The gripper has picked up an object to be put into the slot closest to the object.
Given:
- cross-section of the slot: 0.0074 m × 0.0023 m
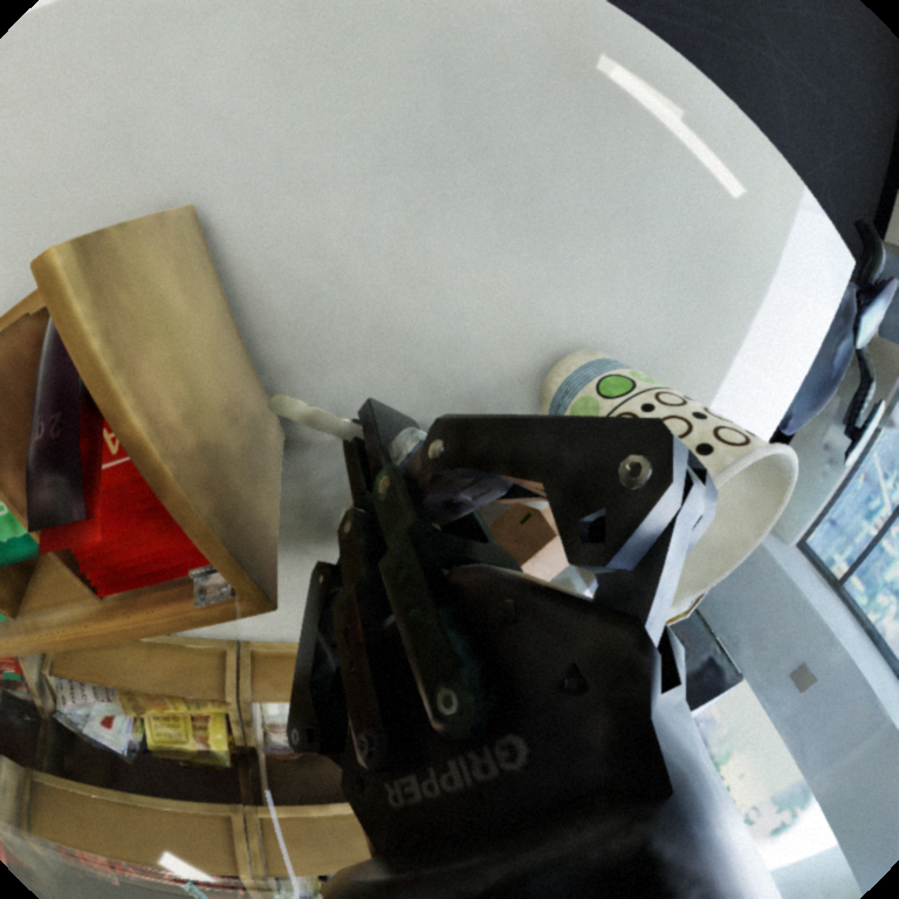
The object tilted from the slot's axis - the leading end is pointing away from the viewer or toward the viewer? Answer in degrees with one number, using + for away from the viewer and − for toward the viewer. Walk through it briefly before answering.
If it were straight, the object would be seen about 29° from end-on
It's seen about 35° from end-on
Its back end leans 35 - 29 = 6° away from the viewer, so its leading end points toward the viewer
Final answer: -6

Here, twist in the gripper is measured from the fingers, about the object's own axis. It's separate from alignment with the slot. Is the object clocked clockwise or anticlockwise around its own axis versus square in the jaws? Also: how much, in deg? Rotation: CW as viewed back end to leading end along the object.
8° anticlockwise

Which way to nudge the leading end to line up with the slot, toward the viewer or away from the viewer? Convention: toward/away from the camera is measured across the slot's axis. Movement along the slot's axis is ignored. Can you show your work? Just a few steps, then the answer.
Leading end at (546, 505), slot at (525, 518)
Gap along the axis ≈ 1.2 mm
Pushed straight in, it lands at (547, 506)
Its miss has a component of 16.8 px toward the viewer
Scale that way ≈ 1.71 px/mm
Offset = 16.8 / 1.71 = 9.8 mm
Final answer: Away

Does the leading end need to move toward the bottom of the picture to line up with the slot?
Yes

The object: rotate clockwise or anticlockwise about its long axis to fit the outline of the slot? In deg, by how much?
8° clockwise

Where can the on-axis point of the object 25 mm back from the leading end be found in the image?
(516, 494)

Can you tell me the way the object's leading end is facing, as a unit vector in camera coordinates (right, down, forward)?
[0.71, 0.30, 0.64]

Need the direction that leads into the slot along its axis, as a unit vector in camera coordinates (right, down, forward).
[0.64, 0.28, 0.71]
